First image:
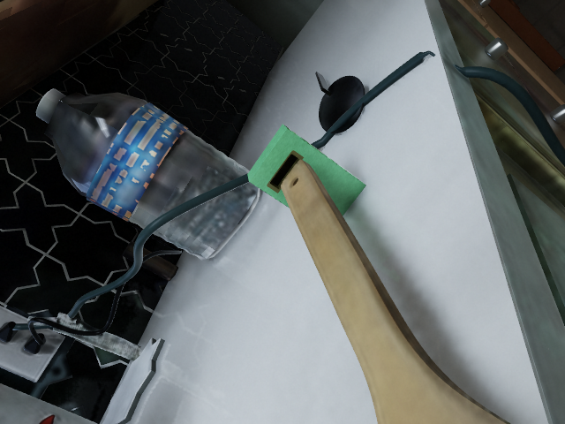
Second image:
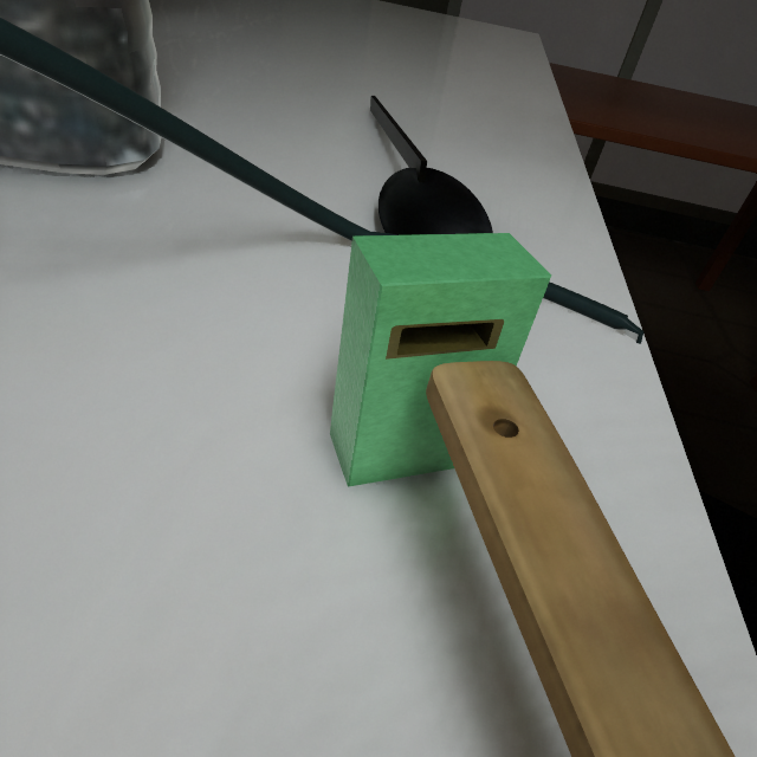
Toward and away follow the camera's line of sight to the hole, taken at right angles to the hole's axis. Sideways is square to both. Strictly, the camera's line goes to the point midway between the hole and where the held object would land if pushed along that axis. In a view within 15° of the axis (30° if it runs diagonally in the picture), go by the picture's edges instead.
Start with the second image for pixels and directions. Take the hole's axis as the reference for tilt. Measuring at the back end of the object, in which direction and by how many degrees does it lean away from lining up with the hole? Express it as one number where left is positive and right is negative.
+6°
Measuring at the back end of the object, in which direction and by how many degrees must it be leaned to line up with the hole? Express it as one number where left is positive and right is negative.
-6°
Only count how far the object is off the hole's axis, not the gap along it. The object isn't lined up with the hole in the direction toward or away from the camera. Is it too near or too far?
Too far
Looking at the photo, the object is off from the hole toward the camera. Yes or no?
No
